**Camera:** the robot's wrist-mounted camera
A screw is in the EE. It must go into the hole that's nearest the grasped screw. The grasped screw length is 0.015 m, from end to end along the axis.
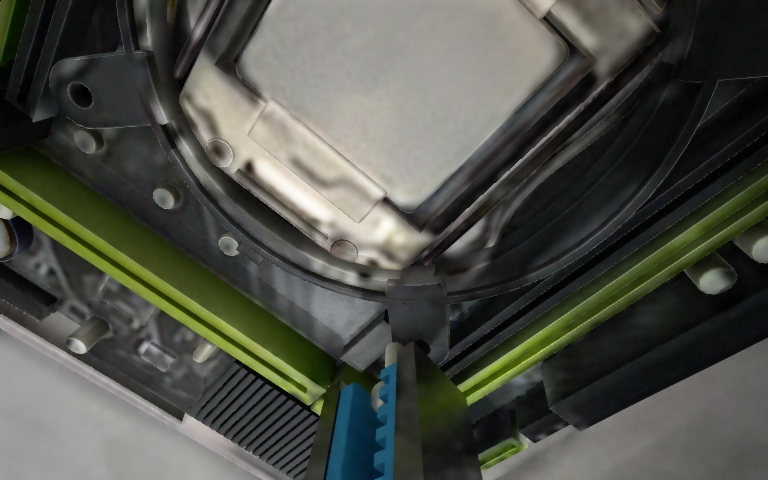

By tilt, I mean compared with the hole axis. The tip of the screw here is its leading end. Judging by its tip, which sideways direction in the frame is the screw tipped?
Left
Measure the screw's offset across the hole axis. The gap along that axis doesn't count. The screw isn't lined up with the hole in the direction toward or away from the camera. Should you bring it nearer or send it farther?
Nearer
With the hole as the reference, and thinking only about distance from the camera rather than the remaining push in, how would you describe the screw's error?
Further from the camera than the target
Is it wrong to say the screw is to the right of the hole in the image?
Yes
